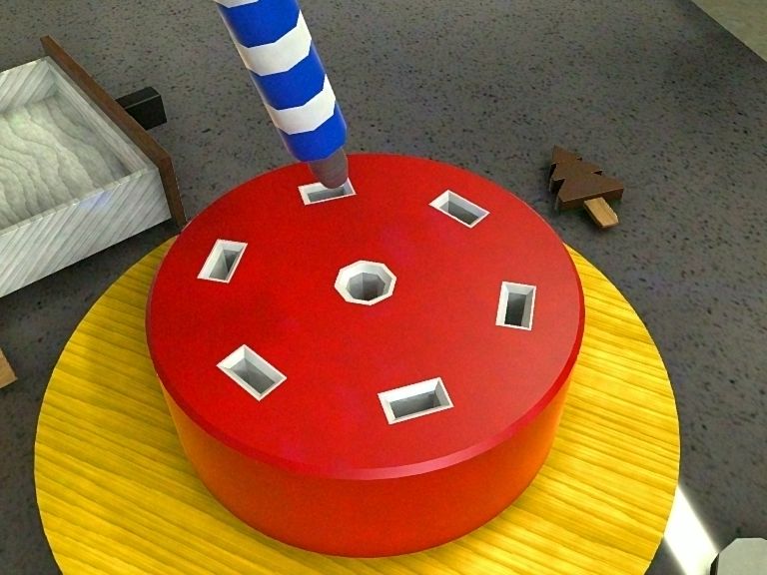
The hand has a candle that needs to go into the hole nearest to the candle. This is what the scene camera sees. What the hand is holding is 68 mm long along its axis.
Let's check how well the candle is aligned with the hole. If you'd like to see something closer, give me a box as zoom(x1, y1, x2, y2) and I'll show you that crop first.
zoom(270, 40, 570, 340)
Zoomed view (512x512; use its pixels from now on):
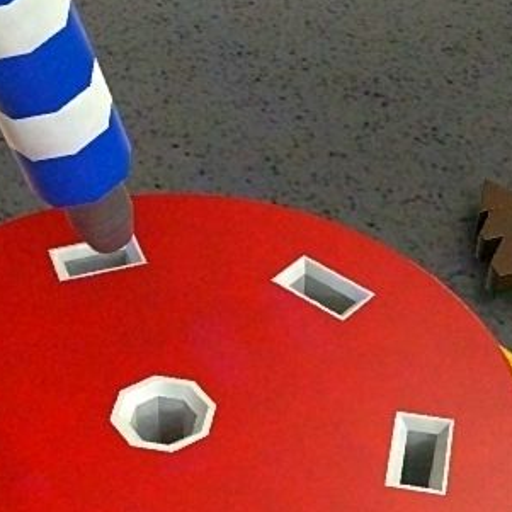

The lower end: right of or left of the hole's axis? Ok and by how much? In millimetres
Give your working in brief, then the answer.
Lower end at (112, 238), hole at (162, 412)
Gap along the axis ≈ 29.5 mm
Pushed straight in, it lands at (122, 402)
Its miss has a component of 39.7 px left
Scale that way ≈ 7.1 px/mm
Offset = 39.7 / 7.1 = 5.6 mm
Answer: 5.6 mm left

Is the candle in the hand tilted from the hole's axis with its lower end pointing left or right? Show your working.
Lower end at (112, 238)
30 mm back along its center line: (25, 44)
If it were straight, that would be at (98, 21)
The difference has a component of 73.0 px left
At about 9.22 px/mm, that's 73.0 / 9.22 = 7.9 mm
Its top leans asin(7.9 / 30) = 15° that way, so its lower end points right
Answer: Right

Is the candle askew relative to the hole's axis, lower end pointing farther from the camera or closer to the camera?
Farther

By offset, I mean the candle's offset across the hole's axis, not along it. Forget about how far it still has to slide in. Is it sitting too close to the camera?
No

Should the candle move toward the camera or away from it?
toward
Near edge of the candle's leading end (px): (113, 256)
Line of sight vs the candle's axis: 49 deg
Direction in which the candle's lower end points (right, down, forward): [0.27, 0.59, 0.76]
